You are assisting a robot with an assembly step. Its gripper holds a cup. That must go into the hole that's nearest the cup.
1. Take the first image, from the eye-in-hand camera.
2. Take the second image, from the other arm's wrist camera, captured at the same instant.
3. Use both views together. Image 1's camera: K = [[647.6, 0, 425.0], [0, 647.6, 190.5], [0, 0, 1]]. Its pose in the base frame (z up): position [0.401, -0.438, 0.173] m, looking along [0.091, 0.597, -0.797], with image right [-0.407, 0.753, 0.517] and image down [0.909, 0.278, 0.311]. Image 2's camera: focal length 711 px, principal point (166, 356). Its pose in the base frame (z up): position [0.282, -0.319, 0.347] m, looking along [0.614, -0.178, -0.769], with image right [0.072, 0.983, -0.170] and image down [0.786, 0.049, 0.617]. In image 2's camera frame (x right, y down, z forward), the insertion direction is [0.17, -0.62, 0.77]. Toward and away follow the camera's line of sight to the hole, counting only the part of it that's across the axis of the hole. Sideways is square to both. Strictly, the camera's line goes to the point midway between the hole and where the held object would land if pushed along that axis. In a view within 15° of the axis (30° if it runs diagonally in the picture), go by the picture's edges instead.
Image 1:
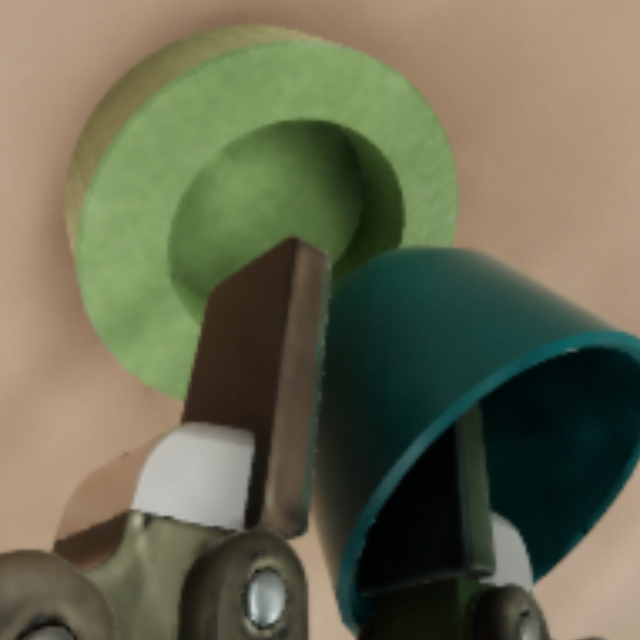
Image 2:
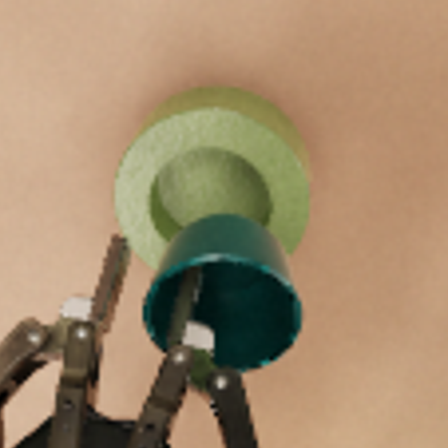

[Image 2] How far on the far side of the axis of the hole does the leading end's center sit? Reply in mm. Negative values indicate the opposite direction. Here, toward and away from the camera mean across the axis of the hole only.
2.8
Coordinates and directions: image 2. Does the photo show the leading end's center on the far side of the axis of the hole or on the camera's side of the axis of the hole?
far side
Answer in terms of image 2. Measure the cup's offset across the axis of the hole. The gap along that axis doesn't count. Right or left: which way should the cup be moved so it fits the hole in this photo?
left
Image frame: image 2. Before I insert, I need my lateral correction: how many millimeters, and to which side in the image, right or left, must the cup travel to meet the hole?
12.4 mm, left
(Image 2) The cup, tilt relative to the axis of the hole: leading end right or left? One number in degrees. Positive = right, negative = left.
-5
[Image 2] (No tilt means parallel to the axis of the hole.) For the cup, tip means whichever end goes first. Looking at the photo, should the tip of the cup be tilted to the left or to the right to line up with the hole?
To the right.
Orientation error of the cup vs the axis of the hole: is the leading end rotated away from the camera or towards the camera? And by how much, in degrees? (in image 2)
towards, 6°
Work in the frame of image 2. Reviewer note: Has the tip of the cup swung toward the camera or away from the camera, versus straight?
The tip has swung 6° toward the camera.
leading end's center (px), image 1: (390, 334)
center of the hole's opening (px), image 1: (297, 239)
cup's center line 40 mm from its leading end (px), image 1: (504, 476)
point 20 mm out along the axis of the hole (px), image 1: (330, 273)
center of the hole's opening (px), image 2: (209, 207)
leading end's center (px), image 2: (225, 253)
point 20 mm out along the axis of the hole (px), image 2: (203, 227)
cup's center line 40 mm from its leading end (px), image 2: (222, 312)
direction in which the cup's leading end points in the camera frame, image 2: [0.09, -0.71, 0.70]
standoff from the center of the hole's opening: 34.1 mm
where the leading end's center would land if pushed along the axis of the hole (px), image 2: (232, 218)
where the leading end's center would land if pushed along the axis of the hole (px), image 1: (327, 269)
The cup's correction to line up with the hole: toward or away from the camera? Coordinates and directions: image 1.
Toward
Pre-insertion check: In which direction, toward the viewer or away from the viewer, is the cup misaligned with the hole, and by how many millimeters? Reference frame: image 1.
Away from the viewer, 12.7 mm
